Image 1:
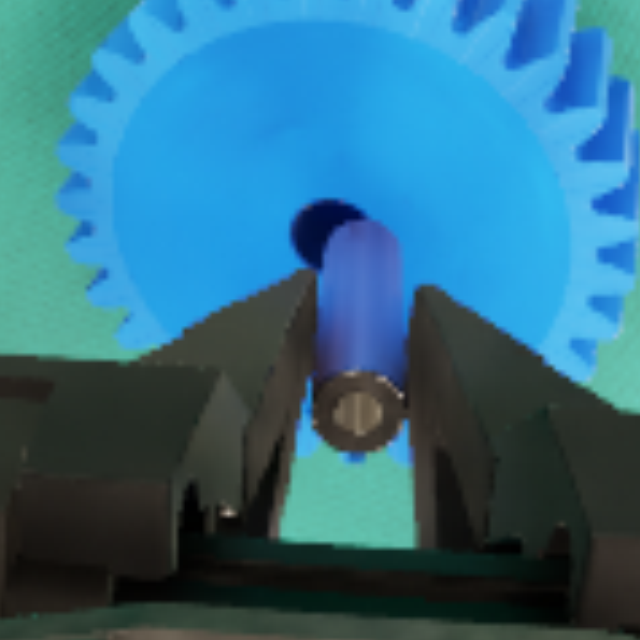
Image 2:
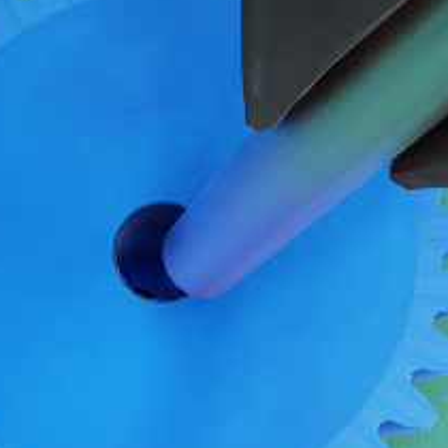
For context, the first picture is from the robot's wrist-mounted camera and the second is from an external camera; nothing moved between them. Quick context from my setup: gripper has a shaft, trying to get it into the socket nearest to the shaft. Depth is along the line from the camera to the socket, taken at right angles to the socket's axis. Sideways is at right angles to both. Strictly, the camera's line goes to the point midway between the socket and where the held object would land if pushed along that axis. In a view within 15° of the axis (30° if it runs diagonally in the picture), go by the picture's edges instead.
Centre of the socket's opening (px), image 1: (334,239)
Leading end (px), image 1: (363,254)
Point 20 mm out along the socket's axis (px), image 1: (305,308)
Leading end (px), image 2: (200,258)
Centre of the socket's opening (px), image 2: (162,252)
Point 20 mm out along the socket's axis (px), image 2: (187,197)
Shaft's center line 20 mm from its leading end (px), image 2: (277,183)
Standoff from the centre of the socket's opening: 3.0 mm
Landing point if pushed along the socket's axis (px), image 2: (196,264)
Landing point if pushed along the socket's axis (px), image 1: (366,244)

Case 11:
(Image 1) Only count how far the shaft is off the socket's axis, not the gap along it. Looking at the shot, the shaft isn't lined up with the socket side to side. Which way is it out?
Right

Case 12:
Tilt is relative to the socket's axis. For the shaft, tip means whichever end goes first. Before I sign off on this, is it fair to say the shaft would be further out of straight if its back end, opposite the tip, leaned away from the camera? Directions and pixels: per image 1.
No

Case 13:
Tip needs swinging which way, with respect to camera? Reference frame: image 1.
Toward the camera.

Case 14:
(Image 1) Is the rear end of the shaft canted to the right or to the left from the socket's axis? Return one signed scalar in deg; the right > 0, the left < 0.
6.5

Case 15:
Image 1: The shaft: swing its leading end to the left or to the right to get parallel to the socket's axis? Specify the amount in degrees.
6.5° right

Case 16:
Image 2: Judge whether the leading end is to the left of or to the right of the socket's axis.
Right

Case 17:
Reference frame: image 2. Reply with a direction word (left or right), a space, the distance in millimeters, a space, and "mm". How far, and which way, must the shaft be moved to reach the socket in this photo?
left 5.3 mm

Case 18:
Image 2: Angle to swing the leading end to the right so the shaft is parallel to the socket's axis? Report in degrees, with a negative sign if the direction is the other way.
8.0

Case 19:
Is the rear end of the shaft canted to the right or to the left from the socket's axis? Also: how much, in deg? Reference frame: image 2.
8.0° right
